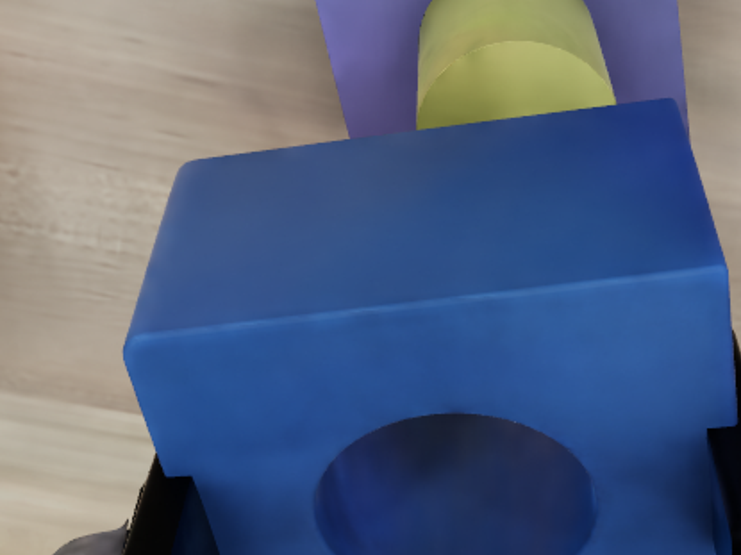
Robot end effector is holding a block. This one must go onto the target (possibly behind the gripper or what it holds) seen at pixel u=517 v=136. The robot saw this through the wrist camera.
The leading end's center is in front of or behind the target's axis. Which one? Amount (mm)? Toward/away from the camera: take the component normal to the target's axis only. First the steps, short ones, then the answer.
Leading end at (455, 320), target at (517, 136)
Gap along the axis ≈ 37.4 mm
Pushed straight on, it lands at (454, 201)
Its miss has a component of 60.8 px away from the viewer
Scale that way ≈ 4.61 px/mm
Offset = 60.8 / 4.61 = 13.2 mm
So: behind, 13.2 mm

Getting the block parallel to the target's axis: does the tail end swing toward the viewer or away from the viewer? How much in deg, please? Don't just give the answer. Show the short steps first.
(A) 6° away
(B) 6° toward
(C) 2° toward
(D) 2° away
If it were straight, the block would be seen about 37° from end-on
It's seen about 43° from end-on
Its tail end leans 43 - 37 = 6° away from the viewer, so its leading end points toward the viewer
So: B

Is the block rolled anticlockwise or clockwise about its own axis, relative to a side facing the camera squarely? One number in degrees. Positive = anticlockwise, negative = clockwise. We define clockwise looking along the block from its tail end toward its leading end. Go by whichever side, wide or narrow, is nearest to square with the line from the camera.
9
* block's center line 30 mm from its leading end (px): (456, 467)
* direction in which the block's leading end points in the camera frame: [0.02, -0.52, 0.86]
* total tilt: 6°
